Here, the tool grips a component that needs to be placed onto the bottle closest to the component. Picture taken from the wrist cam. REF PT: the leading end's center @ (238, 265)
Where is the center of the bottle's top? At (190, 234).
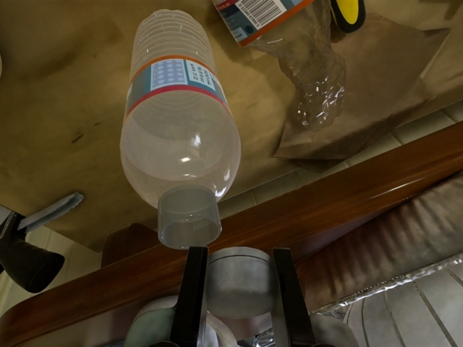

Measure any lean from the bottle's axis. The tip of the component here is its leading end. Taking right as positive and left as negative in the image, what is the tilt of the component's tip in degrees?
10°

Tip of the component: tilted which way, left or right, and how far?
10° to the right

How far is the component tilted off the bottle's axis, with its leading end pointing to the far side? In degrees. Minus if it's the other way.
5

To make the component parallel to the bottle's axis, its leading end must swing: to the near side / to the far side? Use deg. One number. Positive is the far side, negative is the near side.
-5

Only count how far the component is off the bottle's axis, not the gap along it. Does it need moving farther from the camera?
No.

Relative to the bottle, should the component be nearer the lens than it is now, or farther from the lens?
Nearer

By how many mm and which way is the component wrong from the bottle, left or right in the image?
16.9 mm right

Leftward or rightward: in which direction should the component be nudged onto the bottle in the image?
Leftward

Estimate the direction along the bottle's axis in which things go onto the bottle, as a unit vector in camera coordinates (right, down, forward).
[-0.18, -0.71, 0.68]

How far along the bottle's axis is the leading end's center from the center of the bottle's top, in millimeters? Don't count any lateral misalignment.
15.6 mm

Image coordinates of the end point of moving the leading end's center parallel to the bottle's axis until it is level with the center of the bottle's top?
(231, 230)

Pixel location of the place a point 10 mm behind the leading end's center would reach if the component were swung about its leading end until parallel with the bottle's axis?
(244, 291)

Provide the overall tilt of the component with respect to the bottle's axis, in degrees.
11

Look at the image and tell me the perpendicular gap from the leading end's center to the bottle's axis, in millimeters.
17.2
